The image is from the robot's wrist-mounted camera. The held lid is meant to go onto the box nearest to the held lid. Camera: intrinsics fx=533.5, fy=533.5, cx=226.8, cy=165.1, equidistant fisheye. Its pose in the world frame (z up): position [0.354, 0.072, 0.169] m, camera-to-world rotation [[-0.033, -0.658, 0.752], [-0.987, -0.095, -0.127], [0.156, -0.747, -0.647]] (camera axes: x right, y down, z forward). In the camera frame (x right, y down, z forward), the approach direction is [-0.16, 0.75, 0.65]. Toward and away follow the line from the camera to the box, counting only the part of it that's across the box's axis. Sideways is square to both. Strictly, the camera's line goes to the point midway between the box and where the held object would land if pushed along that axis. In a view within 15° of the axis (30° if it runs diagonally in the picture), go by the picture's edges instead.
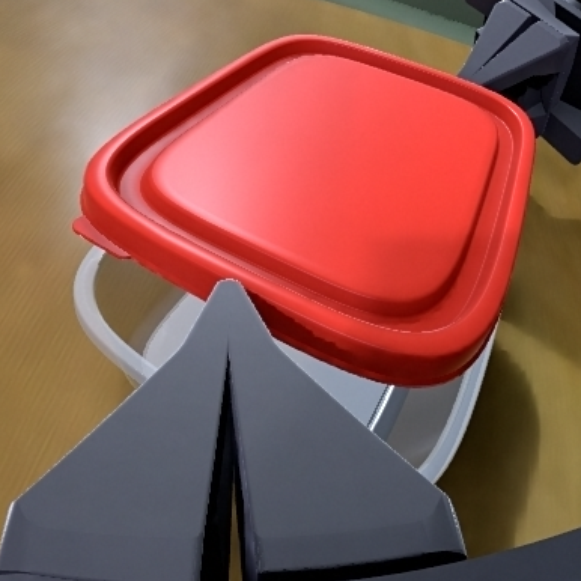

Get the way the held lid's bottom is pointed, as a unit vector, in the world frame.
[-0.10, -0.09, -0.99]

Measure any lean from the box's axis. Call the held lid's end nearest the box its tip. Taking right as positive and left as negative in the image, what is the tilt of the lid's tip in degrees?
7.0°

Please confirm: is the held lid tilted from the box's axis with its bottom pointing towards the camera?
yes

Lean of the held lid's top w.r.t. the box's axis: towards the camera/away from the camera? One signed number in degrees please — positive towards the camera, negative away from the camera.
-2.7

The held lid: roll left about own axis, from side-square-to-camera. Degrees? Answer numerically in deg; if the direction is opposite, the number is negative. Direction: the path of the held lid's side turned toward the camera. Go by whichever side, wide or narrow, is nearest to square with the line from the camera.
14.9

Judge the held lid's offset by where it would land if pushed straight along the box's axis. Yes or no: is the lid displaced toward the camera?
No

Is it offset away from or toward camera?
Away

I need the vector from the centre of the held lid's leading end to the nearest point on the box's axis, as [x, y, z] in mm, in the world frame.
[-20.2, 1.1, 0.0]

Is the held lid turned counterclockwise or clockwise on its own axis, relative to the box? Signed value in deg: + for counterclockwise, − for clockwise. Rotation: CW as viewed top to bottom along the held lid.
-1.2

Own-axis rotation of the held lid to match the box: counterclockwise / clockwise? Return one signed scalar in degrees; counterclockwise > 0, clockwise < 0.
1.2

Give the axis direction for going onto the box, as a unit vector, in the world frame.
[0.00, 0.00, -1.00]
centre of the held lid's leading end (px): (348, 158)
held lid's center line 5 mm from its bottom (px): (351, 145)
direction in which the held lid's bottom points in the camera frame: [-0.06, 0.81, 0.58]
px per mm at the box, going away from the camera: 2.2
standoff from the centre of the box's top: 17.1 mm
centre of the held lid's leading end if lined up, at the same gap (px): (357, 201)
